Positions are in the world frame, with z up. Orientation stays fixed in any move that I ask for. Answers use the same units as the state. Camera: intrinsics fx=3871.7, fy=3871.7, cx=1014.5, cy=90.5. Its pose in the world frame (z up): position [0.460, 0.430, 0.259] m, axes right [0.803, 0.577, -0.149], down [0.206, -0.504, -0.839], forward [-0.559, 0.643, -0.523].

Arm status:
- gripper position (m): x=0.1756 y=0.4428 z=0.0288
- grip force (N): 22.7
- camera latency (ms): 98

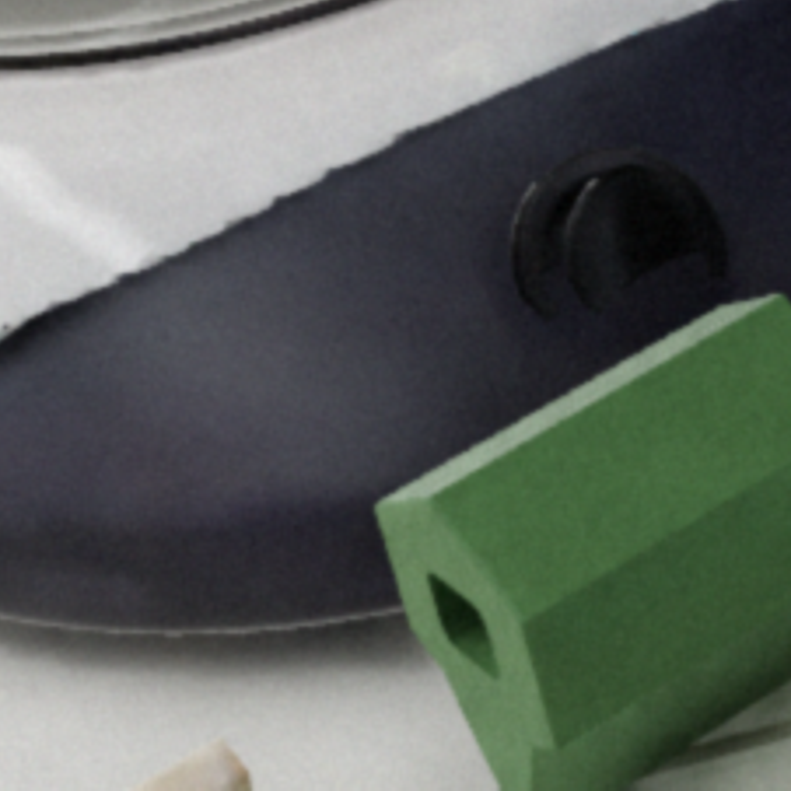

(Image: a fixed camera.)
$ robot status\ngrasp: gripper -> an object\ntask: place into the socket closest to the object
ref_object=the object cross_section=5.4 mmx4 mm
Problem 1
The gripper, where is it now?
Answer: x=0.1756 y=0.4428 z=0.0288
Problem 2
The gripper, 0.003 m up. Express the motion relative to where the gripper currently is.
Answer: x=0.0000 y=0.0000 z=0.0030
